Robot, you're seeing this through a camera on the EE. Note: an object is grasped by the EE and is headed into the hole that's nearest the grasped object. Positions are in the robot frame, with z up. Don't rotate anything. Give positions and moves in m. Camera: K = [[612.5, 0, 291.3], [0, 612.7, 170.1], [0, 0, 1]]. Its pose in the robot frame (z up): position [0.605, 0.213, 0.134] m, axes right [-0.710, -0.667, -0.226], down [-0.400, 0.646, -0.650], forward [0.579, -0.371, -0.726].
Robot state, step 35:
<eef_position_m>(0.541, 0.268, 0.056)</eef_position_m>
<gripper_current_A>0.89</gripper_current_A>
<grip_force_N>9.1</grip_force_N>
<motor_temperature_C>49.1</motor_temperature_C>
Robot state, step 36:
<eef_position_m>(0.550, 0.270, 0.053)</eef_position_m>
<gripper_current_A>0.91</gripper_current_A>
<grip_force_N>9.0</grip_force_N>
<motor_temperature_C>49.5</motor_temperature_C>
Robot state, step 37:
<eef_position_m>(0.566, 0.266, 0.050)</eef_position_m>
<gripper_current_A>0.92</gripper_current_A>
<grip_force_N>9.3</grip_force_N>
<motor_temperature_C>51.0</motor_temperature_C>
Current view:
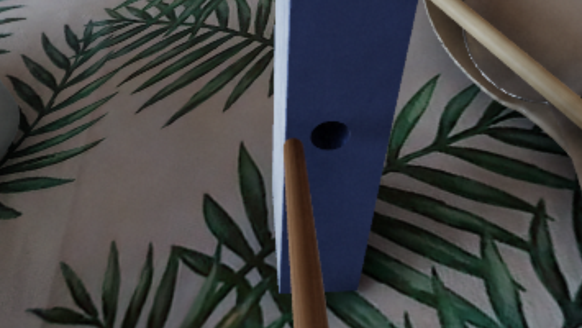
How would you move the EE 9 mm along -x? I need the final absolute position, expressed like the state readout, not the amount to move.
(0.557, 0.266, 0.050)
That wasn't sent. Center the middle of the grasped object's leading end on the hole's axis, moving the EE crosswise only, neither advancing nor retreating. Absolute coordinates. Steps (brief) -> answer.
Now at (0.566, 0.266, 0.050)
Move by (-0.004, -0.005, -0.004)
x: 0.566 - 0.004 = 0.562
y: 0.266 - 0.005 = 0.261
z: 0.050 - 0.004 = 0.046
Final answer: (0.562, 0.261, 0.046)
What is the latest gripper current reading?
0.92 A
